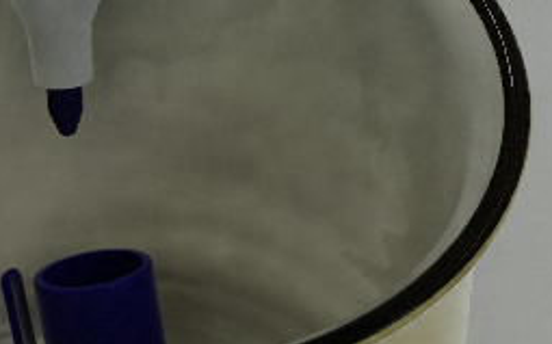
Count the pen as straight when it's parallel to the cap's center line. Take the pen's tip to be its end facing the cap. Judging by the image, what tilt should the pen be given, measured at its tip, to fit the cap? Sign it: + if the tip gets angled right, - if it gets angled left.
5.2°

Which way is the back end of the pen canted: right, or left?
It's canted right.

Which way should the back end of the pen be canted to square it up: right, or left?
It should be canted left.

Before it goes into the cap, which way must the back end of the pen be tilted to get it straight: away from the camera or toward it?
The back end must be tilted 4.0° away from the camera.

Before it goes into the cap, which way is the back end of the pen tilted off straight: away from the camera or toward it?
The back end is tilted 4.0° toward the camera.

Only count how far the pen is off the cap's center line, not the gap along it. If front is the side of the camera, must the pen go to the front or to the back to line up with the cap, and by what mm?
To the back, 5.2 mm.

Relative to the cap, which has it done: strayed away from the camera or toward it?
toward

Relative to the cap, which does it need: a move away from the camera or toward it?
away
